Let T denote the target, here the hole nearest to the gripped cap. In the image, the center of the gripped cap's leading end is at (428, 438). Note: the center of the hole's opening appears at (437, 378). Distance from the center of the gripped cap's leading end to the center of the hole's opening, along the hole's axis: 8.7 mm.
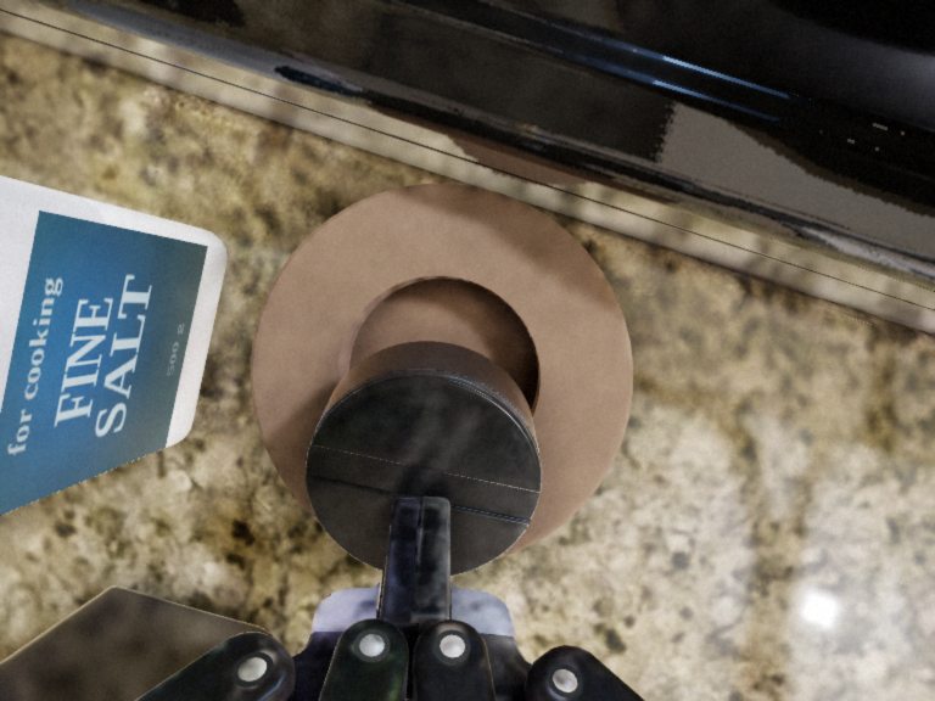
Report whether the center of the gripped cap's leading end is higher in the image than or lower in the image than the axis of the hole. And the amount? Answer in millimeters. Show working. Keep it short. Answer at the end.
Leading end at (428, 438), hole at (437, 378)
Gap along the axis ≈ 8.7 mm
Pushed straight in, it lands at (432, 432)
Its miss has a component of 53.3 px down in the image
Scale that way ≈ 3.61 px/mm
Offset = 53.3 / 3.61 = 14.8 mm
So: 14.8 mm lower
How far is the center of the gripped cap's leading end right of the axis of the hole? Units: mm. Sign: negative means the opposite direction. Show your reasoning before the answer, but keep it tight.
Leading end at (428, 438), hole at (437, 378)
Gap along the axis ≈ 8.7 mm
Pushed straight in, it lands at (432, 432)
Its miss has a component of 5.1 px left
Scale that way ≈ 3.62 px/mm
Offset = 5.1 / 3.62 = 1.4 mm
So: -1.4
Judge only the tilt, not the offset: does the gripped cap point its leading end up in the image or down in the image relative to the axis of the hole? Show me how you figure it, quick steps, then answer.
Leading end at (428, 438)
20 mm back along its center line: (423, 481)
If it were straight, that would be at (417, 455)
The difference has a component of 26.7 px down in the image
At about 4.27 px/mm, that's 26.7 / 4.27 = 6.3 mm
Its back end leans asin(6.3 / 20) = 18° that way, so its leading end points up in the image
So: up
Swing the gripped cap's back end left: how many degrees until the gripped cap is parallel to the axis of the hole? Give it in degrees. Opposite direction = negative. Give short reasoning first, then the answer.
Leading end at (428, 438)
20 mm back along its center line: (423, 481)
If it were straight, that would be at (417, 455)
The difference has a component of 4.8 px right
At about 4.3 px/mm, that's 4.8 / 4.3 = 1.1 mm
Its back end leans asin(1.1 / 20) = 3° that way, so its leading end points left
So: 3
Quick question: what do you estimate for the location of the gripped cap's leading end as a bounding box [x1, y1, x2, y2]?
[324, 339, 534, 525]
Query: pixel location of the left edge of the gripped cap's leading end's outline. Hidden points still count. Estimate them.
(323, 439)
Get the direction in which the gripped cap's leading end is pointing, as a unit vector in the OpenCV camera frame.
[0.01, -0.37, 0.93]
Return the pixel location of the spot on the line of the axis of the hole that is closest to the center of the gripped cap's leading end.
(434, 382)
